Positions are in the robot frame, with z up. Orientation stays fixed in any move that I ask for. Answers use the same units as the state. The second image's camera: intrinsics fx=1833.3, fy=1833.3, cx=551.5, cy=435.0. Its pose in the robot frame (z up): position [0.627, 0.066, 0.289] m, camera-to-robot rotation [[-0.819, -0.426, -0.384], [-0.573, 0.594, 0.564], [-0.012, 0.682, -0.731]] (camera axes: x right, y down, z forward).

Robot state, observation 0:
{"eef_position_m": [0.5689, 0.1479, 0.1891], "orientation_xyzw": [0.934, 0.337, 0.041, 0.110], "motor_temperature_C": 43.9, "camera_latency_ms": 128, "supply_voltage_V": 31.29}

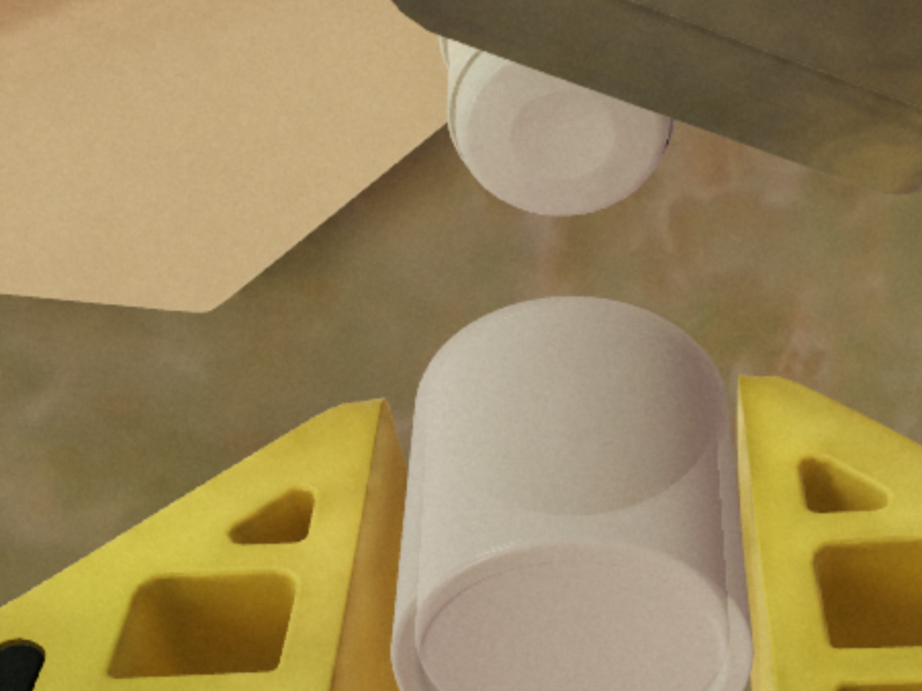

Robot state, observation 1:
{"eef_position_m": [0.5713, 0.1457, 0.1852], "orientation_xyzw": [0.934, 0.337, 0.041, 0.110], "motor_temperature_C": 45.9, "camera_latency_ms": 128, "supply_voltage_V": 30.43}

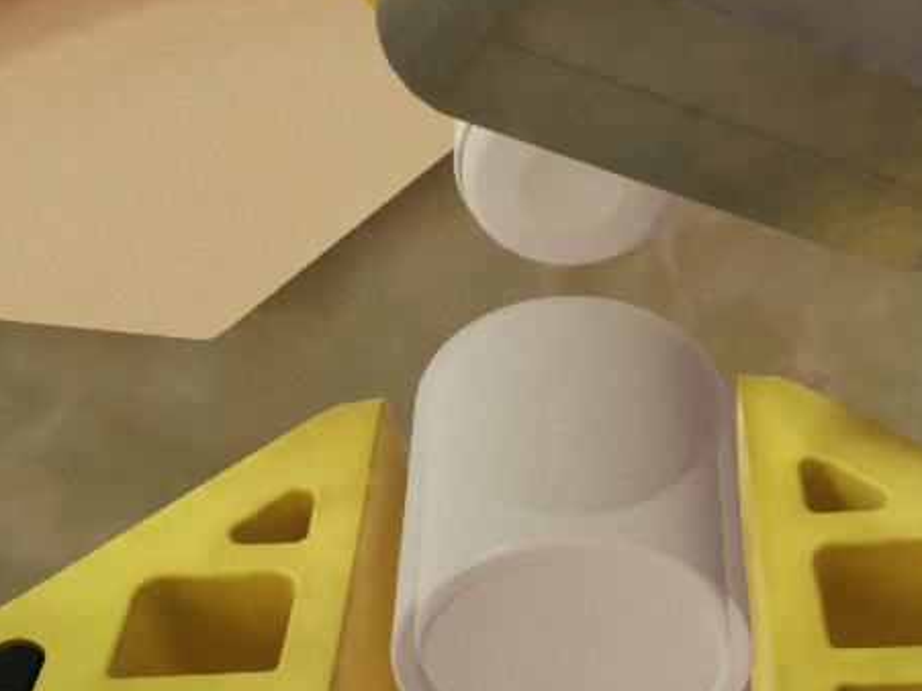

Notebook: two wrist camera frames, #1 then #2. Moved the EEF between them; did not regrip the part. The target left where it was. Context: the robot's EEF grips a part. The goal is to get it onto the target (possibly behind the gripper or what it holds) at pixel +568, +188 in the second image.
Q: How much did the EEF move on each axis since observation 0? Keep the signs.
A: [0.0024, -0.0022, -0.0039]
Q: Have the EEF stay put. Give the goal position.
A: [0.5713, 0.1457, 0.1852]
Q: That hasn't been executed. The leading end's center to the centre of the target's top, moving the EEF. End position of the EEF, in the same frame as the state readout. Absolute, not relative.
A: [0.5707, 0.1473, 0.1515]
